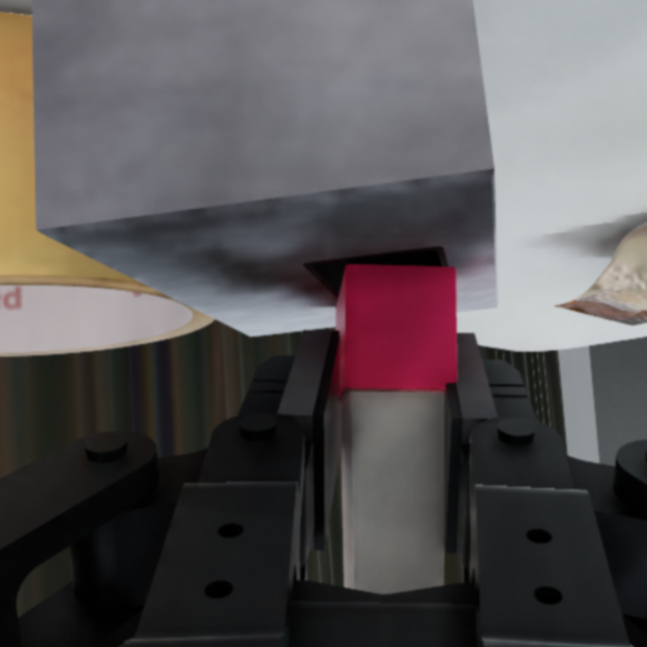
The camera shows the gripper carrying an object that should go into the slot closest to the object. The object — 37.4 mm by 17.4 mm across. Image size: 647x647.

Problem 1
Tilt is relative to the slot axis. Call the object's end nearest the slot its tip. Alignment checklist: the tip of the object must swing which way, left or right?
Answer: left
